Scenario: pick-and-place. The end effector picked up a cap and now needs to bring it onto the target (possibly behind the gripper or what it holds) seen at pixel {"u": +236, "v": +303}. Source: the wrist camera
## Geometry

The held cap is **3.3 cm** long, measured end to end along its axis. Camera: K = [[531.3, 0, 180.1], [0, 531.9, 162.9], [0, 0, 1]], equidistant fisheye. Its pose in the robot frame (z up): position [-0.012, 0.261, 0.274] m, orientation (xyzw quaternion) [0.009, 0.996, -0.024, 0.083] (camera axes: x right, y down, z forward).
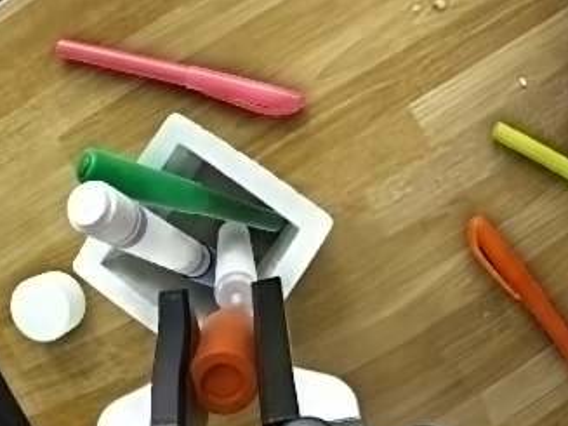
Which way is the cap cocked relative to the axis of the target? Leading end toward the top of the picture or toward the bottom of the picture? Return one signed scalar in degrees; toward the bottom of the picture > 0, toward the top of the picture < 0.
-1

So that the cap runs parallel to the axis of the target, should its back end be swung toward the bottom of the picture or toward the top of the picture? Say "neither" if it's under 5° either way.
neither

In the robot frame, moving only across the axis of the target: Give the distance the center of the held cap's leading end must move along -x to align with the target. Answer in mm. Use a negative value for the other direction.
0.4

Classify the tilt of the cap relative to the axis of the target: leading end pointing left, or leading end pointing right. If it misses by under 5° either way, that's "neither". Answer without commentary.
neither

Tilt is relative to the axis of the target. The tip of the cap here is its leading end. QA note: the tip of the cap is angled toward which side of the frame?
Left

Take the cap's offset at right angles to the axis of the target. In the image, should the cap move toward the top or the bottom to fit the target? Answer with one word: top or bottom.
top

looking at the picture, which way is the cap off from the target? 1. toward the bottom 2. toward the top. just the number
1

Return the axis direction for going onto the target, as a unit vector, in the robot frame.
[0.00, 0.00, -1.00]

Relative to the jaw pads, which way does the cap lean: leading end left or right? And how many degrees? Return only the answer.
0°

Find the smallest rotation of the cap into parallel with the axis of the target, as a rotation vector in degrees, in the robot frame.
[1, 2, 0]
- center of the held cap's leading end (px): [230, 336]
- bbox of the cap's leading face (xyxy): [199, 307, 260, 364]
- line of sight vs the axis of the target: 13°
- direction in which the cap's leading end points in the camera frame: [0.13, 0.03, 0.99]
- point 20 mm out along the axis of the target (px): [232, 319]
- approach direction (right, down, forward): [0.17, 0.05, 0.98]
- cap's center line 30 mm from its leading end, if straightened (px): [218, 375]
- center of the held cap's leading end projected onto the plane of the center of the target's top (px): [235, 317]
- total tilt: 2°
